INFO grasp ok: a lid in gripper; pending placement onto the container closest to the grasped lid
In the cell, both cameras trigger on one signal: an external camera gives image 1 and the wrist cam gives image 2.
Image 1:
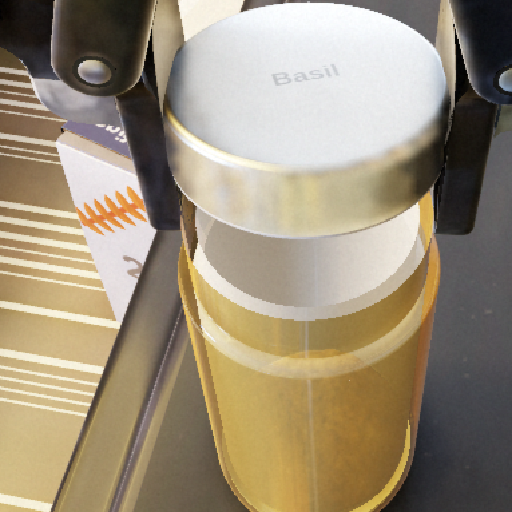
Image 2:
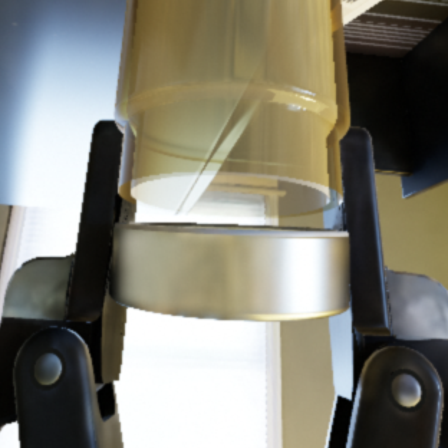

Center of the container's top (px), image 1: (309, 252)
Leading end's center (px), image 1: (307, 143)
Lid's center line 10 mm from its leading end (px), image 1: (306, 92)
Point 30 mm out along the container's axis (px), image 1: (304, 131)
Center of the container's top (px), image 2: (230, 136)
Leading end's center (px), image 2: (229, 226)
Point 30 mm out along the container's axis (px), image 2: (226, 316)
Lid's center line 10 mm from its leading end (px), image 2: (228, 282)
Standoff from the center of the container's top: 14.1 mm
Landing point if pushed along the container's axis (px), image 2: (231, 153)
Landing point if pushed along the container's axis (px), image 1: (309, 197)

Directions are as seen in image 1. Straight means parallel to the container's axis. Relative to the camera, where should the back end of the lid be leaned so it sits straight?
Toward the camera

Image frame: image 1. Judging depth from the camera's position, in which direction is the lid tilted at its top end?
Away from the camera's position

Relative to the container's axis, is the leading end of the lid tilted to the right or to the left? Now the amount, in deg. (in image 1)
0.4° left

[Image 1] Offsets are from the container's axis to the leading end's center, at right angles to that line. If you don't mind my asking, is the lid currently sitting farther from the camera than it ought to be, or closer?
farther

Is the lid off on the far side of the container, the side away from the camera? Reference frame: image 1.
Yes

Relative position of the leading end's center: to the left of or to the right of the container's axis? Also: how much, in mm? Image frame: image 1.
0.4 mm right

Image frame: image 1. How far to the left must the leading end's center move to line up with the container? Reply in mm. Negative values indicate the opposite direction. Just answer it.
0.4
